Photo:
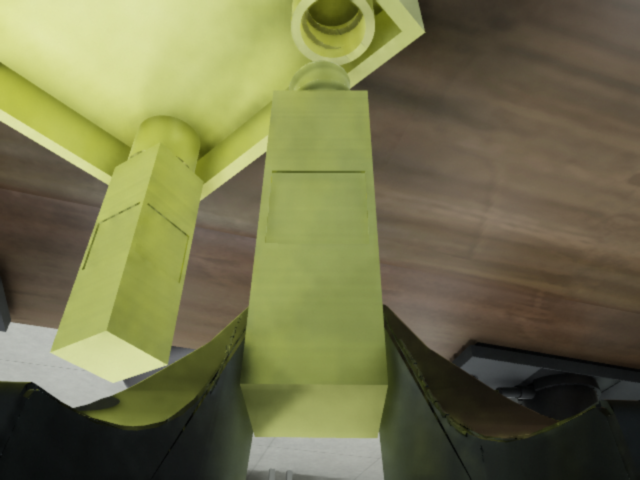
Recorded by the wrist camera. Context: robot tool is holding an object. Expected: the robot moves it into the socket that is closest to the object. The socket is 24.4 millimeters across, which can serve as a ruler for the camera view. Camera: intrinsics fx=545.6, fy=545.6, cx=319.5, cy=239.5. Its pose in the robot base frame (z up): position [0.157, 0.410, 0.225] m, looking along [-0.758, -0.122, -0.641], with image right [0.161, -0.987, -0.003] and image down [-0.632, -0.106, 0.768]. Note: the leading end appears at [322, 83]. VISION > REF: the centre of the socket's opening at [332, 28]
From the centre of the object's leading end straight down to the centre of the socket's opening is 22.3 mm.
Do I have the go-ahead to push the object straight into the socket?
No. Move the object 4.3 mm right and 9.1 mm towards the camera. Then push it straight in.
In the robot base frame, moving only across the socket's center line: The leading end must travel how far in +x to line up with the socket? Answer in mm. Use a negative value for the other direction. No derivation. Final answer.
9.7
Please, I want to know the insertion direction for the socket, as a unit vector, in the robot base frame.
[0.00, 0.00, -1.00]
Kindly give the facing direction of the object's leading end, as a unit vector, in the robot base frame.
[0.01, -0.01, -1.00]
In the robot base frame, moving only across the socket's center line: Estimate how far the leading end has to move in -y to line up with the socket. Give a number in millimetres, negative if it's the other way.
2.5
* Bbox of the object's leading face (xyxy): [294, 58, 350, 106]
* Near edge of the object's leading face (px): [321, 58]
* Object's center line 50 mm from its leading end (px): [320, 178]
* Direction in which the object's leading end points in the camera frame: [0.01, -0.77, 0.64]
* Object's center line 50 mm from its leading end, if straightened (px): [321, 178]
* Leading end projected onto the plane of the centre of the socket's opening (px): [322, 50]
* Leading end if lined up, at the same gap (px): [333, 61]
